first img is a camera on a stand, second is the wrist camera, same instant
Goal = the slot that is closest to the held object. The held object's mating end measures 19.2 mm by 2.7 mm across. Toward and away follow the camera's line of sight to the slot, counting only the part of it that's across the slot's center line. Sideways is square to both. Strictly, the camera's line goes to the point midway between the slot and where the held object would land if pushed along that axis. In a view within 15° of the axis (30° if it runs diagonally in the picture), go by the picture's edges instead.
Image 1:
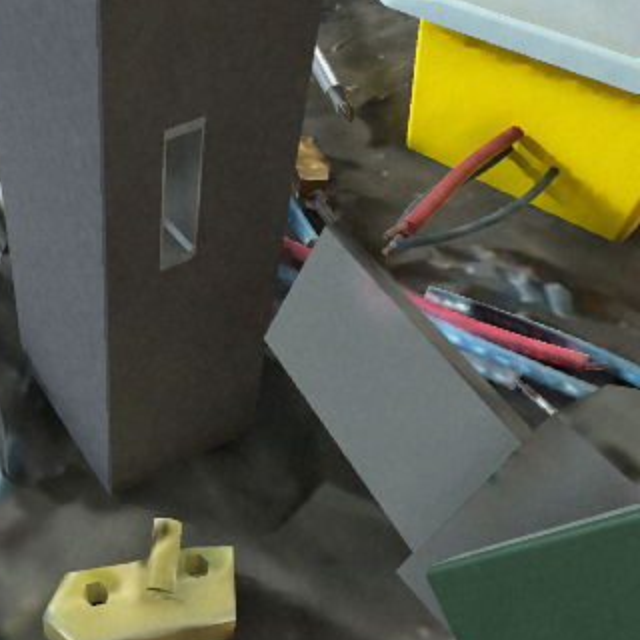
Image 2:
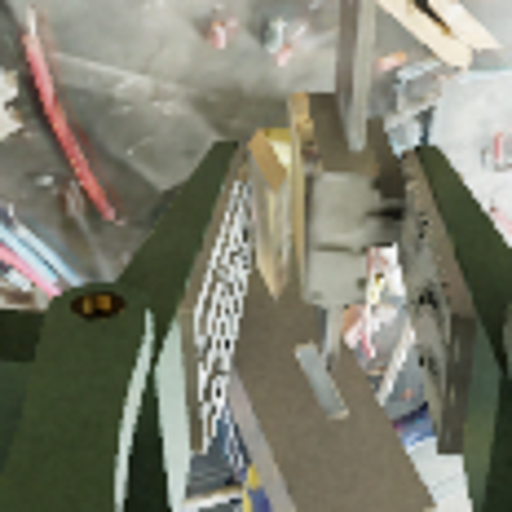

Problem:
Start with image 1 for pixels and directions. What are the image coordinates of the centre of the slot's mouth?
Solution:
(181, 198)

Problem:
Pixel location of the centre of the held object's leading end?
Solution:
(296, 280)

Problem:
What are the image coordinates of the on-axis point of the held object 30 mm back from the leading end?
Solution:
(479, 493)

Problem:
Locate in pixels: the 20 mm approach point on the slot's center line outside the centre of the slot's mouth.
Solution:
(270, 289)

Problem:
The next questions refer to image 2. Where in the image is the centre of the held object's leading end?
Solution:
(325, 343)

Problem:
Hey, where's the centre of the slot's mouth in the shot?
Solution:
(320, 380)

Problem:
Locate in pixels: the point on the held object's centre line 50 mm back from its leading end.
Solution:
(335, 180)

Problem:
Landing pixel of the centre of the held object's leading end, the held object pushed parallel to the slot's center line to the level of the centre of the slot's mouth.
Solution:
(321, 391)

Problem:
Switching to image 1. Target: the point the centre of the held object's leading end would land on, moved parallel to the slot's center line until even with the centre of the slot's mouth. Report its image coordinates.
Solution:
(189, 177)

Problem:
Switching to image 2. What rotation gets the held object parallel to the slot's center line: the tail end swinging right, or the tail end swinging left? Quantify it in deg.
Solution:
0°

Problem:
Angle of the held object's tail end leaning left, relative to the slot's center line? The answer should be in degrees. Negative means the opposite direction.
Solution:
0

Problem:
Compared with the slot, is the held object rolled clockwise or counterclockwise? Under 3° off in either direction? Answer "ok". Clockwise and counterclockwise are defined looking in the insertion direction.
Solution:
clockwise

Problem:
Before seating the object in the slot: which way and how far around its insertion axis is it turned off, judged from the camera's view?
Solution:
clockwise 14°

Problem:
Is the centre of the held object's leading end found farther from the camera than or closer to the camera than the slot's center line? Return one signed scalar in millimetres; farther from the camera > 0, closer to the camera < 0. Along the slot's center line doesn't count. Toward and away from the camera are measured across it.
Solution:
-4

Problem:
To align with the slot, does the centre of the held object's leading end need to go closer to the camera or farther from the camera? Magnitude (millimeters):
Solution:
farther, 4 mm

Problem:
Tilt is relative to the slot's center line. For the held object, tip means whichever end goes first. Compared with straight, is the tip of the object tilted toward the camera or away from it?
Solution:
The tip is tilted 6° toward the camera.

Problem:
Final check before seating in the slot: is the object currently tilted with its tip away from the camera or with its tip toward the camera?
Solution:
It is tilted with its tip 6° toward the camera.

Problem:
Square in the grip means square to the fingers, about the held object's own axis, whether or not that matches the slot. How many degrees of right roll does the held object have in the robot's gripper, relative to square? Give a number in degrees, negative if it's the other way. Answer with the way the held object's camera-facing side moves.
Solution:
9
